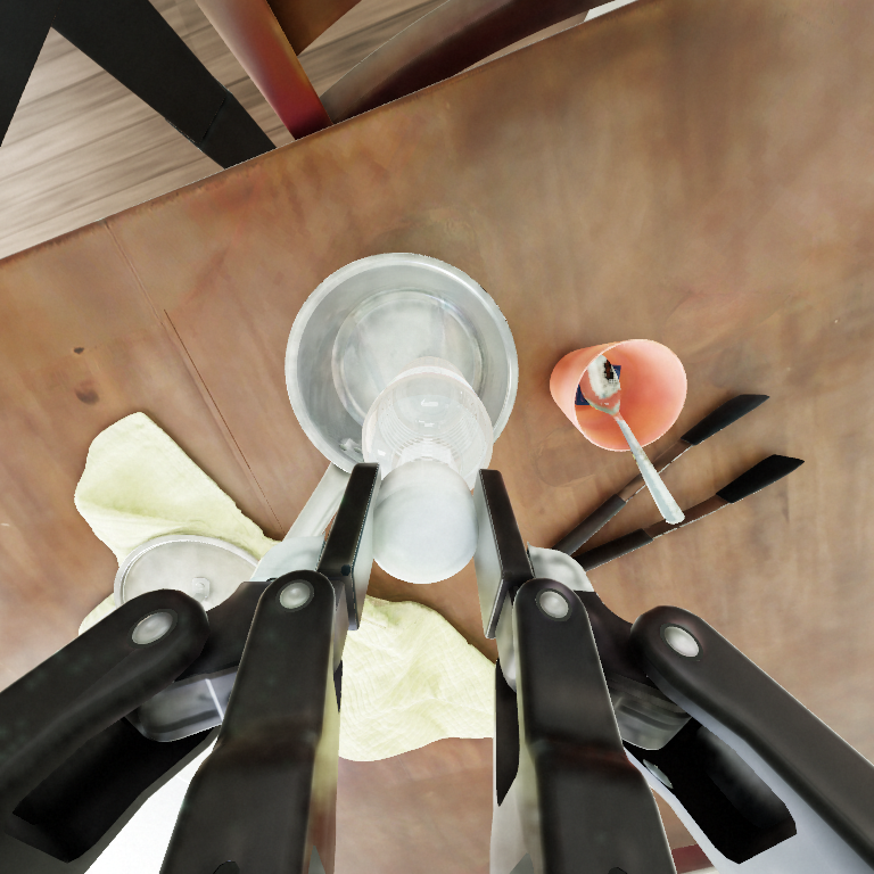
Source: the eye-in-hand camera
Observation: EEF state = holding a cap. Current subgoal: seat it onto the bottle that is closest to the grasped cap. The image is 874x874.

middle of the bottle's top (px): (425, 483)
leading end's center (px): (423, 506)
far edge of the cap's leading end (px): (421, 550)
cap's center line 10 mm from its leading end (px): (423, 523)
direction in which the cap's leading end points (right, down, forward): [-0.03, -0.27, 0.96]
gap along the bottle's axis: 19.9 mm
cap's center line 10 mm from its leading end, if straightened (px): (422, 524)
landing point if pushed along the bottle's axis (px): (424, 479)
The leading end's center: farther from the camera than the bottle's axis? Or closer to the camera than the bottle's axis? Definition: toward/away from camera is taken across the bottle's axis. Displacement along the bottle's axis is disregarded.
closer
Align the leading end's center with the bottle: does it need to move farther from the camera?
yes
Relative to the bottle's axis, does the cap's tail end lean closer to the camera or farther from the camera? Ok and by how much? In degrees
1° closer
